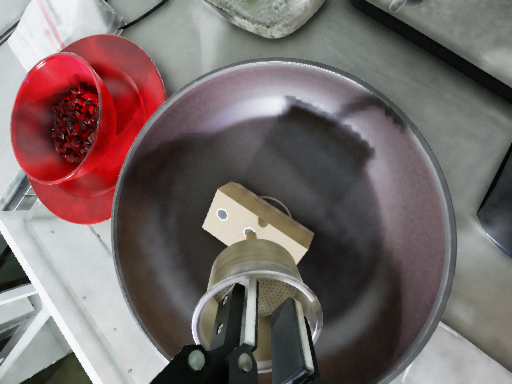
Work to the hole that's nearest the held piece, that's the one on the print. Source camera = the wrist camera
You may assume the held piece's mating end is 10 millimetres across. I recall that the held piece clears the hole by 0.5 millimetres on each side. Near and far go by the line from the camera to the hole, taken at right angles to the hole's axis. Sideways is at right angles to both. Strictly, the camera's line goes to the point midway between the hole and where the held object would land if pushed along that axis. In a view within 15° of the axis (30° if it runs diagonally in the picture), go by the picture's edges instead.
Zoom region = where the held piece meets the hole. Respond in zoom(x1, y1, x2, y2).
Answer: zoom(210, 190, 310, 290)
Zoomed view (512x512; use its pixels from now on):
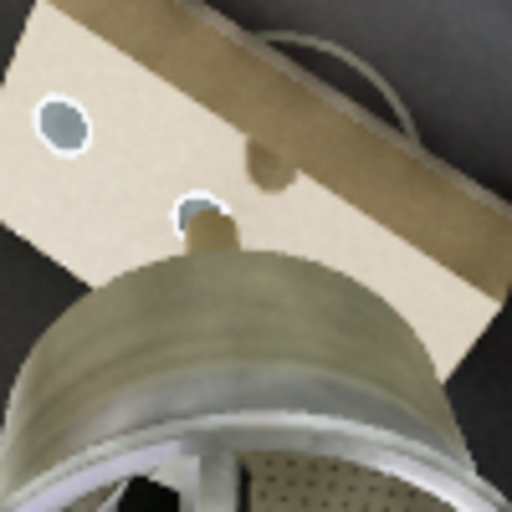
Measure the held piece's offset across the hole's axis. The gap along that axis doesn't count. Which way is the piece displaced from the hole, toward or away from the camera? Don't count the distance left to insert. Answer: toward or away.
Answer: toward
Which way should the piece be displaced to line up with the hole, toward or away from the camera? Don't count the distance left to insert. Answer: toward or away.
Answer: away
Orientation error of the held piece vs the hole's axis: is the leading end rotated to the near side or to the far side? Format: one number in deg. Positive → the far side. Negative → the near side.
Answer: 18
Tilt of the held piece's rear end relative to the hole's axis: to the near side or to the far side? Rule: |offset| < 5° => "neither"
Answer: Near side
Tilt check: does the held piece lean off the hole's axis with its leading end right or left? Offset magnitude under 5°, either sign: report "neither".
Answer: Left
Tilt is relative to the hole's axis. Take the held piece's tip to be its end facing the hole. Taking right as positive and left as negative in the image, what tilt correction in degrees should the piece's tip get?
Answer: 20°
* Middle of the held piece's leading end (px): [211, 234]
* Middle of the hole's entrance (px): [203, 223]
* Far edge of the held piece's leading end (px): [196, 255]
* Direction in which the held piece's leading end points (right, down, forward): [-0.06, -0.31, 0.95]
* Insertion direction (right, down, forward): [0.40, -0.31, 0.86]
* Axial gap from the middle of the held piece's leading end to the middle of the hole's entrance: 8.9 mm
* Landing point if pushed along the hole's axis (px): [231, 211]
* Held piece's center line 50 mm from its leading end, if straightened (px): [64, 402]
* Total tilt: 27°
